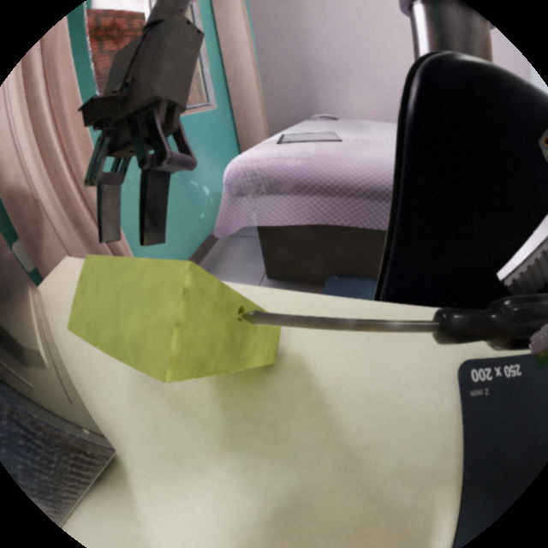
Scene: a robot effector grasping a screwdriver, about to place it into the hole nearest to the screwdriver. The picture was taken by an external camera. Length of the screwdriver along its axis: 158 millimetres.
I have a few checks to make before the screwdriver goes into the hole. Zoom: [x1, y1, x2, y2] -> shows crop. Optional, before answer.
[160, 220, 300, 360]
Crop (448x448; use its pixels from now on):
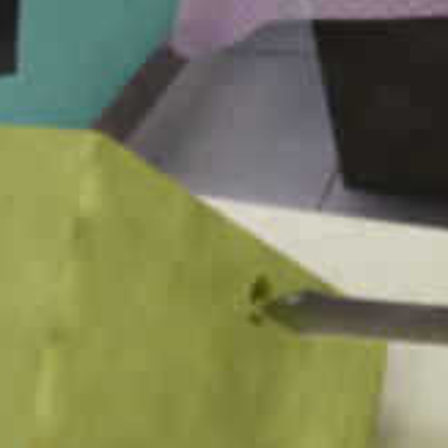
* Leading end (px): (237, 305)
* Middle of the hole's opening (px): (259, 300)
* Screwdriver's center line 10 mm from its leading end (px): (337, 316)
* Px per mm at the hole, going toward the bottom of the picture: 9.0
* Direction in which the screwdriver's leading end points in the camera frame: [-0.98, -0.05, 0.20]
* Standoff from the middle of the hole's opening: 1.9 mm
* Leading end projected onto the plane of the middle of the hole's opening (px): (219, 302)

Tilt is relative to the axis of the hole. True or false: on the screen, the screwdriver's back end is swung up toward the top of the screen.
True

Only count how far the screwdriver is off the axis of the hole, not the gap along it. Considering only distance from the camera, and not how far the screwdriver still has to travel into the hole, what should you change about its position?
Move it farther from the camera

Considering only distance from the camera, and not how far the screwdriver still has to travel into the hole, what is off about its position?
It is too close to the camera
